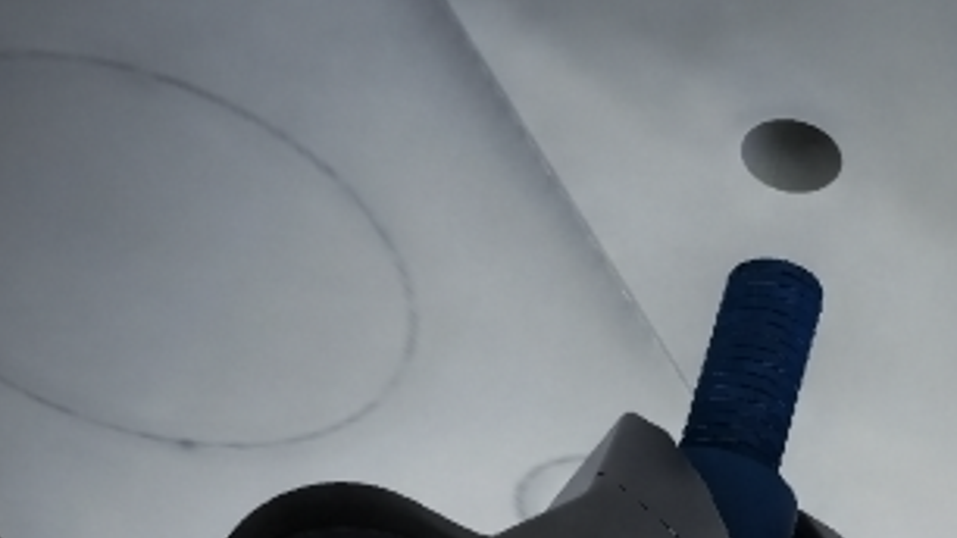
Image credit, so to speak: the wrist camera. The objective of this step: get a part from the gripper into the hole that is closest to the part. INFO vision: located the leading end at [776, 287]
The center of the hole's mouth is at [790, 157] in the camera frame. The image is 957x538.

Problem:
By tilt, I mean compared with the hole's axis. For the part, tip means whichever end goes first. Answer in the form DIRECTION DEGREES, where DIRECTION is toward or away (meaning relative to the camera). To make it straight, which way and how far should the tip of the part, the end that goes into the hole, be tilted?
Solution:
away 6
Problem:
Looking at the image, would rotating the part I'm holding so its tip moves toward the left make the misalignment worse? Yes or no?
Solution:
No
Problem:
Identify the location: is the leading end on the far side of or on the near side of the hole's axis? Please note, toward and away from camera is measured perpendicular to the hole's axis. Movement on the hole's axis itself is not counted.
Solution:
Near side
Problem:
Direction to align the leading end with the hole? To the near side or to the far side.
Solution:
Far side
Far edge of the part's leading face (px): [770, 315]
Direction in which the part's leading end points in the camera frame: [0.20, -0.81, 0.55]
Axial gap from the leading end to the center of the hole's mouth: 20 mm
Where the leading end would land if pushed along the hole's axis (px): [809, 123]
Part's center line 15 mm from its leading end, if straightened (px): [747, 428]
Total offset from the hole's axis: 5 mm
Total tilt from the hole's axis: 6°
